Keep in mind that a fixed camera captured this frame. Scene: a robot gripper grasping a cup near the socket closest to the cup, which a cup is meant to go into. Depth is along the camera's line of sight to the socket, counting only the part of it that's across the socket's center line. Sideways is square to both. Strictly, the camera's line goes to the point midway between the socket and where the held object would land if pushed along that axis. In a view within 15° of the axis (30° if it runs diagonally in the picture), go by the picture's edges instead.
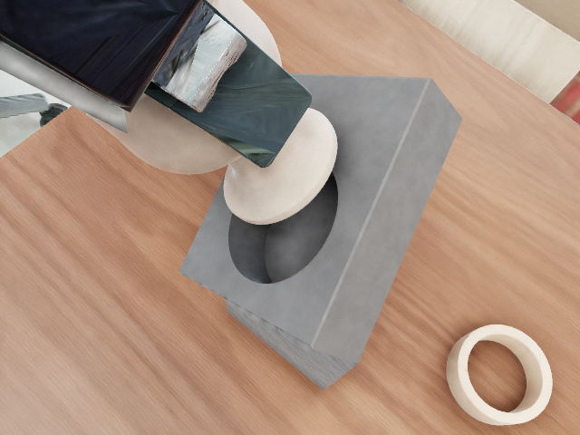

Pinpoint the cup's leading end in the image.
(282, 168)
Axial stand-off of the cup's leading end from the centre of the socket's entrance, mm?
5.2 mm
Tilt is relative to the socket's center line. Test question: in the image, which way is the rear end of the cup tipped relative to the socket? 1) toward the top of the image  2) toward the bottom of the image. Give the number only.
1
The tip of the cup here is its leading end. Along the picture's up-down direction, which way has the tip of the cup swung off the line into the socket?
Downward
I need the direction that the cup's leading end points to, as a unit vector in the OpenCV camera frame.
[0.56, 0.47, 0.68]
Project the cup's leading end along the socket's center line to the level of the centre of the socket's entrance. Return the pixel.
(292, 175)
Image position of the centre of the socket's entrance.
(279, 215)
